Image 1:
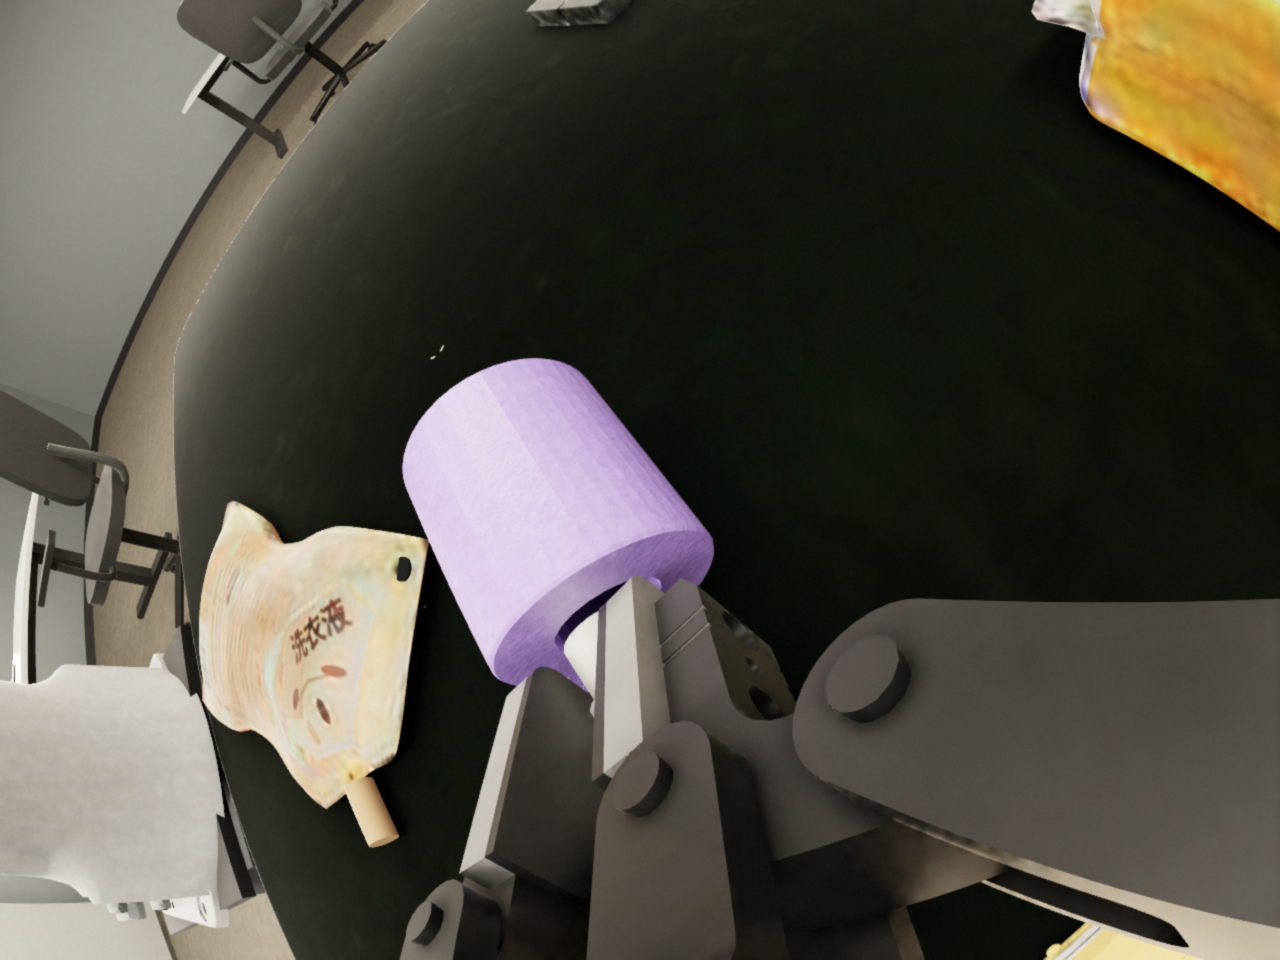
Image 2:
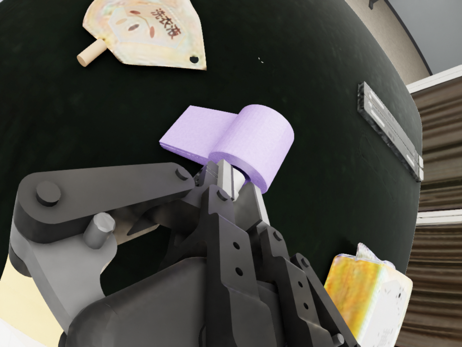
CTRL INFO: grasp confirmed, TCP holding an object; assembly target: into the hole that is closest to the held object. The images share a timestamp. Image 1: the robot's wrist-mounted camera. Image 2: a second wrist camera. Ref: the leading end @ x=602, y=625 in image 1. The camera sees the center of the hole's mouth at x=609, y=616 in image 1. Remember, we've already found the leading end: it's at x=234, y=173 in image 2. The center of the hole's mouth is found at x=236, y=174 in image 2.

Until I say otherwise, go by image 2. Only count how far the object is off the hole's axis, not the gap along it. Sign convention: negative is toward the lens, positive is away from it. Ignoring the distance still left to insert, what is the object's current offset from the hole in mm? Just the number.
-1
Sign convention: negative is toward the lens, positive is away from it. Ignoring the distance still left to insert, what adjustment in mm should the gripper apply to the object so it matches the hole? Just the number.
1
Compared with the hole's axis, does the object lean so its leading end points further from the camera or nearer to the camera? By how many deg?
2° nearer
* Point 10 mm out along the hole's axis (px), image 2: x=228, y=187
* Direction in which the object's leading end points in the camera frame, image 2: [0.50, -0.78, 0.37]
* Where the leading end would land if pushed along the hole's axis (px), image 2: x=235, y=172
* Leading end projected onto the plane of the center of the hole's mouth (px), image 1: x=600, y=622
